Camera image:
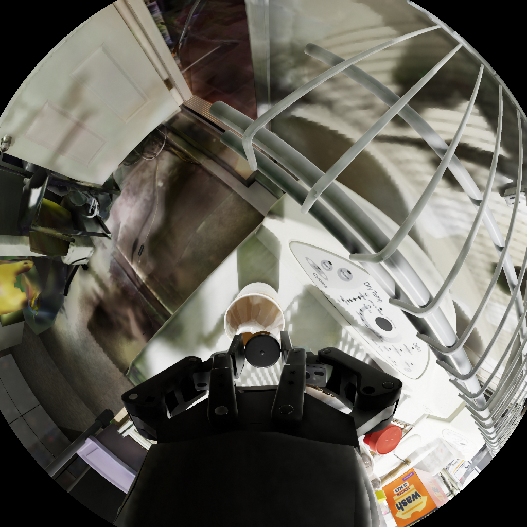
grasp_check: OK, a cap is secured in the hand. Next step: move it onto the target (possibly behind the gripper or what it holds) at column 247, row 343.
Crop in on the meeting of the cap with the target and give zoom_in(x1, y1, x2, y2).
zoom_in(220, 270, 340, 390)
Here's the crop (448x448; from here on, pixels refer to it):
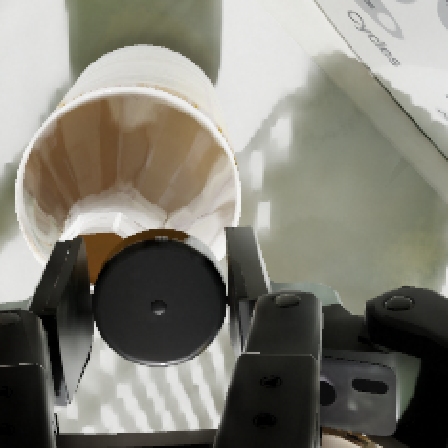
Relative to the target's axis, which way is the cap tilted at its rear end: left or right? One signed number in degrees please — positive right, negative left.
-3
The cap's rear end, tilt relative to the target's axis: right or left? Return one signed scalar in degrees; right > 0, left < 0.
-3
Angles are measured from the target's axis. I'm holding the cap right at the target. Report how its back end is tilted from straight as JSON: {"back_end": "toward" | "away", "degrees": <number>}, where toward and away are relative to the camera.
{"back_end": "toward", "degrees": 9}
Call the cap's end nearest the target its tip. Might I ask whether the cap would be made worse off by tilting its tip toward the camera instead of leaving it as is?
No
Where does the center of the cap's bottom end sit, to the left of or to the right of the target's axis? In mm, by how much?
right, 14.1 mm
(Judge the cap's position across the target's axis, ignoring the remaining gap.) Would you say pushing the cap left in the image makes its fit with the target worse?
No
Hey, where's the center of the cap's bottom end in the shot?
(160, 291)
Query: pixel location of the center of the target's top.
(101, 272)
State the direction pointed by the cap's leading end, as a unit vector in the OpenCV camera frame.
[0.05, 0.14, 0.99]
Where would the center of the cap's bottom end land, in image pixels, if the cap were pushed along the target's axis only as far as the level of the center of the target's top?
(161, 285)
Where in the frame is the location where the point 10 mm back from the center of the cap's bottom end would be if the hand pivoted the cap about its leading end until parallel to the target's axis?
(159, 310)
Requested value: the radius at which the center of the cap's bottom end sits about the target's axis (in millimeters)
14.1 mm
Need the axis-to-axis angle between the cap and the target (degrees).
10°
